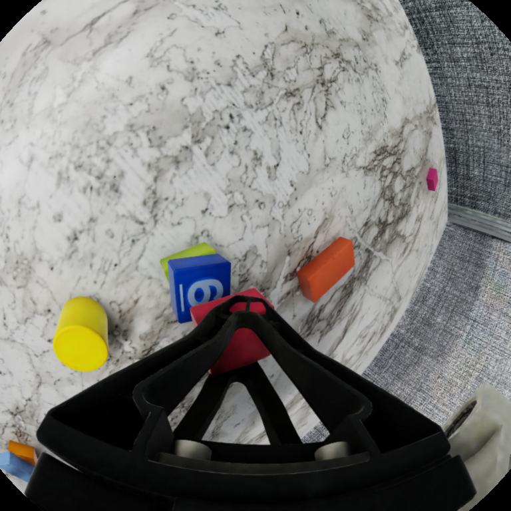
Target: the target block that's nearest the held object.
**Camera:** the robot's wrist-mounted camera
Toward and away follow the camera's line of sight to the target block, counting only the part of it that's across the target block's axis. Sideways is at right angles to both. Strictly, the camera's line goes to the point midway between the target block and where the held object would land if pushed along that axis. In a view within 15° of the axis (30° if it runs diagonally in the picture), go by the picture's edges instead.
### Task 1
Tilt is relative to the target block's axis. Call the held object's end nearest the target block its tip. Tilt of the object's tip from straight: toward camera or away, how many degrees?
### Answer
Toward, 3.5°
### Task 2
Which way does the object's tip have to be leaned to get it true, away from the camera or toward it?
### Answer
Away
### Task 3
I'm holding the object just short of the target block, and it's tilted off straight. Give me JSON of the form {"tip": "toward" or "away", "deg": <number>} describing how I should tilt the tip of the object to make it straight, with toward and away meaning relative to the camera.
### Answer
{"tip": "away", "deg": 3.5}
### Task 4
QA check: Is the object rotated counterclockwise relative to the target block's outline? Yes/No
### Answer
Yes
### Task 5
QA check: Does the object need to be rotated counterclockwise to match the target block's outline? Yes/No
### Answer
No
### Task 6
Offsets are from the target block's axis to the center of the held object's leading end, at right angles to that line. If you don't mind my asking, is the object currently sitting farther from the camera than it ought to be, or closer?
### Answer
farther
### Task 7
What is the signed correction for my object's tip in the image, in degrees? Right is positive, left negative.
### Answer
-4.1°
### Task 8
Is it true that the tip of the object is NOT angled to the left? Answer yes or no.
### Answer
yes
